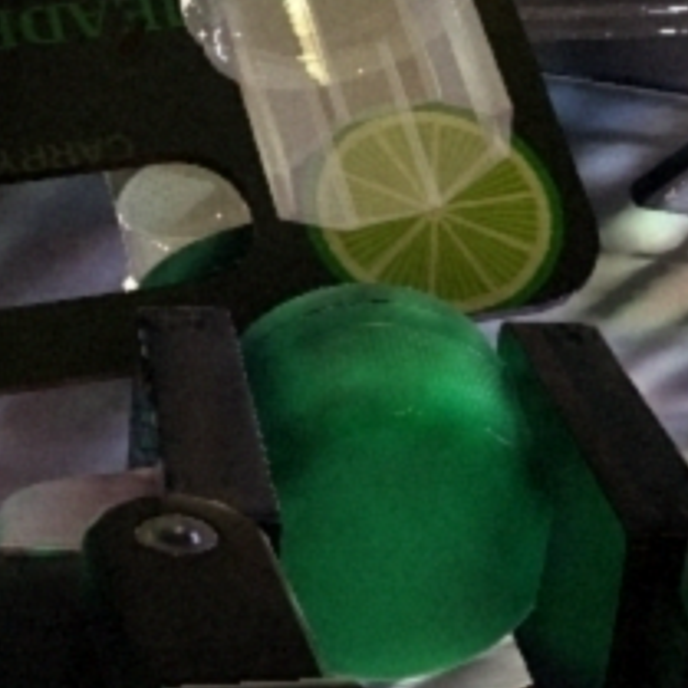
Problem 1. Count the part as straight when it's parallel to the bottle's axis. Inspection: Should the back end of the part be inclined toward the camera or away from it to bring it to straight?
The back end should be inclined 35° away from the camera.
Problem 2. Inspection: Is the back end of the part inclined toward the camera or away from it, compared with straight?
The back end is inclined 35° toward the camera.
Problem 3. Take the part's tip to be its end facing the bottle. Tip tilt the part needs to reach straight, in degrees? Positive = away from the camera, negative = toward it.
-35°
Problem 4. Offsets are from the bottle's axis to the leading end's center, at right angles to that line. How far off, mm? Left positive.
9 mm
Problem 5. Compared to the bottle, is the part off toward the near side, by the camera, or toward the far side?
Toward the far side, 11 mm.
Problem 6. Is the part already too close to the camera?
No
